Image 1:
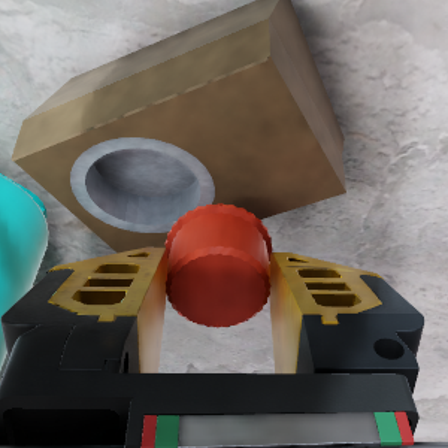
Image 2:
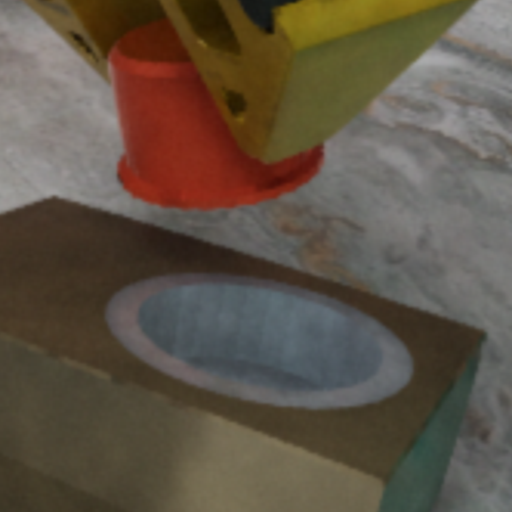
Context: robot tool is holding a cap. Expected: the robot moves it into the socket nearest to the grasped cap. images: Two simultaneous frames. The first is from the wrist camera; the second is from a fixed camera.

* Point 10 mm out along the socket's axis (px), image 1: [140, 213]
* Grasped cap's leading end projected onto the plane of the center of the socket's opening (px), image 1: [220, 206]
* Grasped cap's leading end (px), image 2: [221, 163]
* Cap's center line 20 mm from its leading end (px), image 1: [218, 289]
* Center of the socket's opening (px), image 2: [261, 332]
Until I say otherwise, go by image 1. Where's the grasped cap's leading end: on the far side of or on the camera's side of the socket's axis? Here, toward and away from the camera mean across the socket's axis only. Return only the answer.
Far side
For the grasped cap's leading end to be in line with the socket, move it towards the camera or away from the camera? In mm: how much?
Towards, 4.8 mm
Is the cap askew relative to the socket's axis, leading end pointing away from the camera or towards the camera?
Away
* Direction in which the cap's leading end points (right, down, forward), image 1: [-0.07, -0.57, 0.82]
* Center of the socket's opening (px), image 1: [143, 189]
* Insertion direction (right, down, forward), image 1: [-0.03, -0.79, 0.61]
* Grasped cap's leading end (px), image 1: [219, 248]
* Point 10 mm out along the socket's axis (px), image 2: [273, 265]
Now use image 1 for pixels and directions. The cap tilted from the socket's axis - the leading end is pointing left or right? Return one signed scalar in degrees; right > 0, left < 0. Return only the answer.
0.9
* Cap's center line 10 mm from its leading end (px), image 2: [213, 103]
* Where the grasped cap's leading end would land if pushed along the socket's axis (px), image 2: [205, 266]
